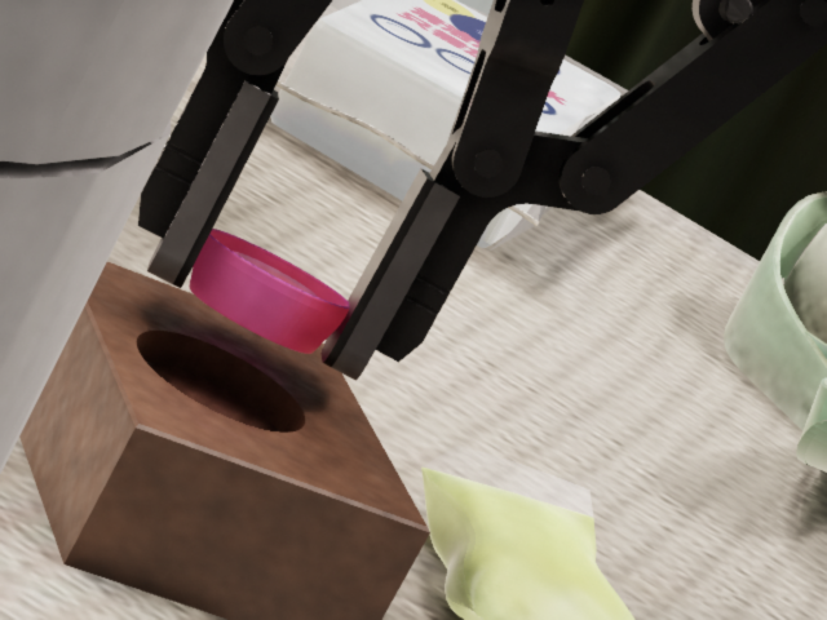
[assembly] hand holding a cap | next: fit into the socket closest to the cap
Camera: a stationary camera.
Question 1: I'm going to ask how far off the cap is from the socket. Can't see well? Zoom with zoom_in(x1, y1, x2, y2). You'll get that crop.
zoom_in(20, 200, 380, 560)
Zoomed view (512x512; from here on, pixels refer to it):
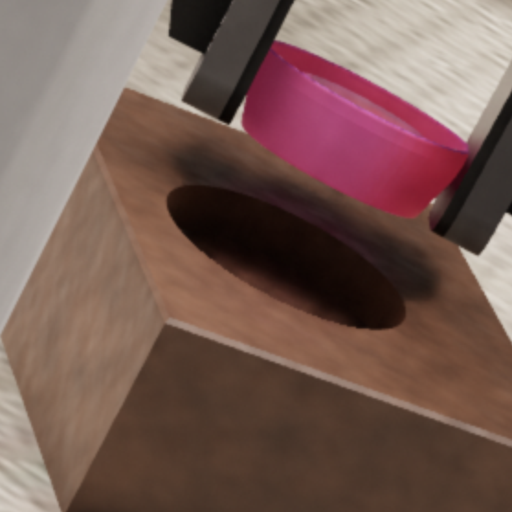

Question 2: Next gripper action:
Swing the cap's top 9.1° nearer to the camera, pivoting on its leading end. Move the cap 1.77 cm nearer to the camera. Then slide it straight in.

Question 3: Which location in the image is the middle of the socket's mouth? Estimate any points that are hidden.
(286, 256)

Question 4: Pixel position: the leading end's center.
(328, 170)

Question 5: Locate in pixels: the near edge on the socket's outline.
(266, 294)

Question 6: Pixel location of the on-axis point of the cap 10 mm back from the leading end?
(366, 100)

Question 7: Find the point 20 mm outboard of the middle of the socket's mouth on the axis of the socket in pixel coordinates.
(360, 117)

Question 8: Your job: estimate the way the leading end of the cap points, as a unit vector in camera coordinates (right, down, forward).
[-0.48, 0.87, 0.11]

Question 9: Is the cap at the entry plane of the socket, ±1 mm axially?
no

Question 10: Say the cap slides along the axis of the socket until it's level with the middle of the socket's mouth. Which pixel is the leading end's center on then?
(304, 215)

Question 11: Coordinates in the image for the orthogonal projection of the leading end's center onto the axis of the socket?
(311, 209)

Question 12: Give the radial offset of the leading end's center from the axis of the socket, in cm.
1.78 cm

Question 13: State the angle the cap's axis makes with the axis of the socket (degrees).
9.1°
